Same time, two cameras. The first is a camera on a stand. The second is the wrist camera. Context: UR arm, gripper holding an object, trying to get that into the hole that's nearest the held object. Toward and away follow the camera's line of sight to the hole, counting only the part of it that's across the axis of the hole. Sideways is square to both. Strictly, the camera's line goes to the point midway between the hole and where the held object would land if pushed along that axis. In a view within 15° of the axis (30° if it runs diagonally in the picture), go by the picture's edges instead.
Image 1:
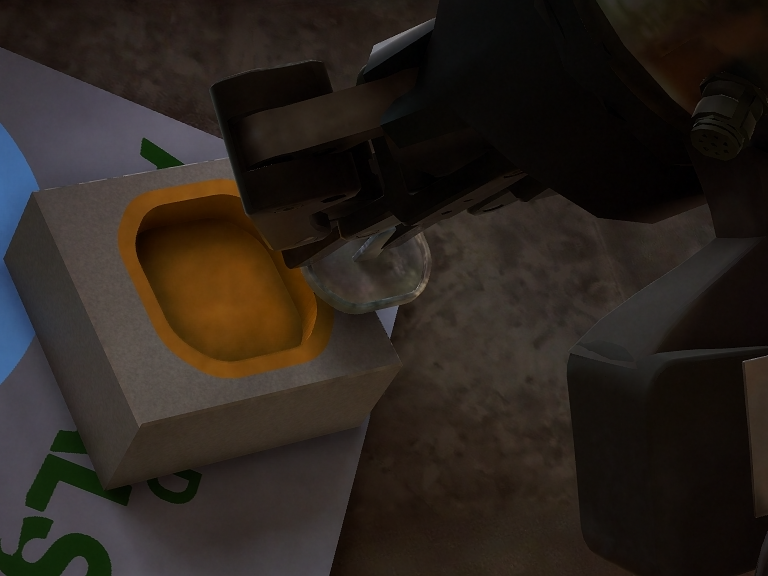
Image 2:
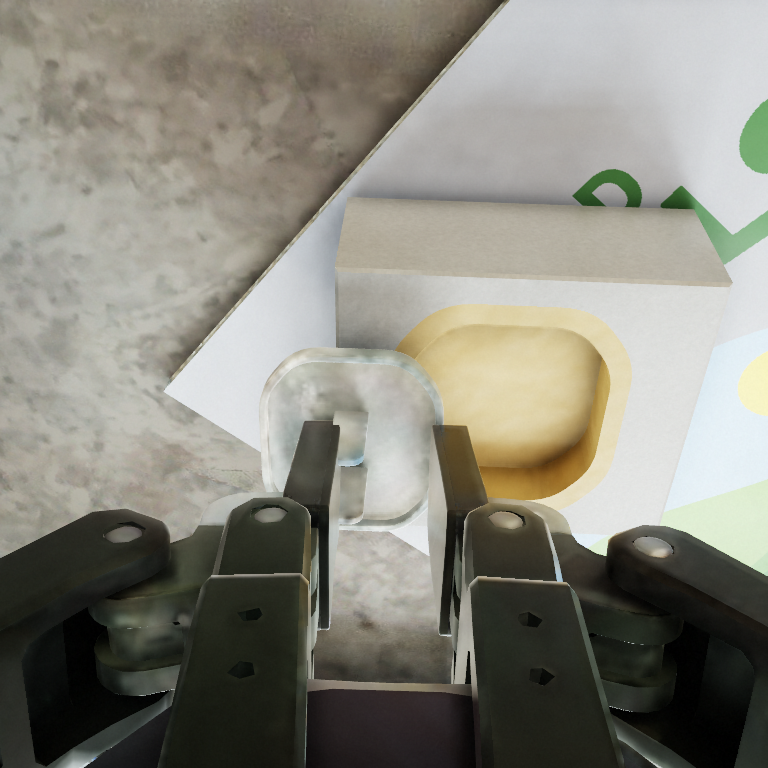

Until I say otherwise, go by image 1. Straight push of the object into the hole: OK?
Not yet. Tilt the object's back end 5° to the left and 5° away from the viewer, pivoting on its leading end. Move the object 20.8 mm to the left and 21.2 mm toward the viewer. Then guide it straight in.
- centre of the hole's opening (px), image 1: x=226, y=275
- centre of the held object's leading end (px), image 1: x=352, y=236
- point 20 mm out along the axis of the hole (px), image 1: x=253, y=228
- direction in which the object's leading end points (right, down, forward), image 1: [-0.40, 0.43, 0.81]
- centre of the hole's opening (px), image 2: x=503, y=418
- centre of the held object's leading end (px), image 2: x=351, y=438
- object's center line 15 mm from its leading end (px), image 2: x=346, y=486
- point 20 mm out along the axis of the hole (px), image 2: x=510, y=488
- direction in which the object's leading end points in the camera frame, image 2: [0.03, -0.50, 0.87]
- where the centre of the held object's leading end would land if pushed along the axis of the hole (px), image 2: x=356, y=403
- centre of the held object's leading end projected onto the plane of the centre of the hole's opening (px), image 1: x=336, y=261
